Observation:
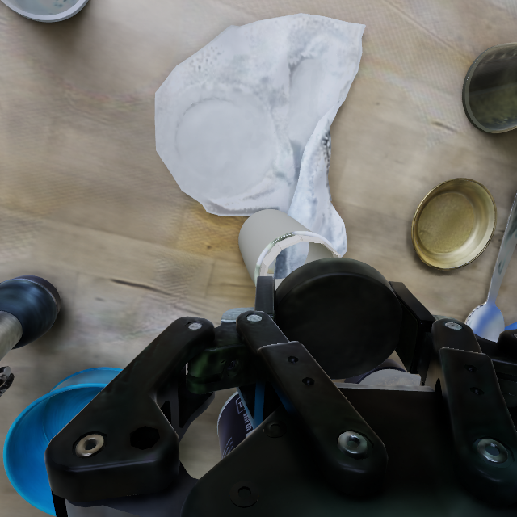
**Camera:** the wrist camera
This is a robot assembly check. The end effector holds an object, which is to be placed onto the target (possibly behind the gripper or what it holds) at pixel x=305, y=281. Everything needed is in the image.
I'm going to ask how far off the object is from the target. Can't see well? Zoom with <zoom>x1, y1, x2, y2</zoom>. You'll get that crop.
<zoom>200, 190, 430, 420</zoom>
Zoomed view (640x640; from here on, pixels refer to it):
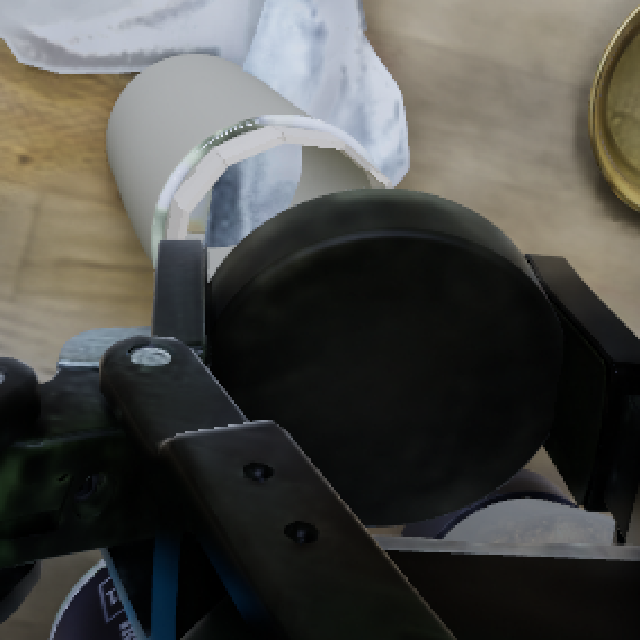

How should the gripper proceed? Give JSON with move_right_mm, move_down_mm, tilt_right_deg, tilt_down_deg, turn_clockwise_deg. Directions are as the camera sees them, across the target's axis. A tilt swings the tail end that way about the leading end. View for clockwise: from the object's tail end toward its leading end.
{"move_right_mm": 0.5, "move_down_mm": -0.3, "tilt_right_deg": 11, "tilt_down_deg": -11, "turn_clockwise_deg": 0}
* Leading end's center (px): (366, 338)
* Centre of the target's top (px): (292, 254)
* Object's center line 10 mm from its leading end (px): (378, 378)
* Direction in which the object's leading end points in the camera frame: [0.02, -0.44, 0.90]
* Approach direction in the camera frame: [-0.17, -0.25, 0.95]
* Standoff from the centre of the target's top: 39.3 mm
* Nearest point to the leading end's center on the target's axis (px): (370, 336)
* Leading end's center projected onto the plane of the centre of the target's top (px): (289, 255)
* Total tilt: 15.5°
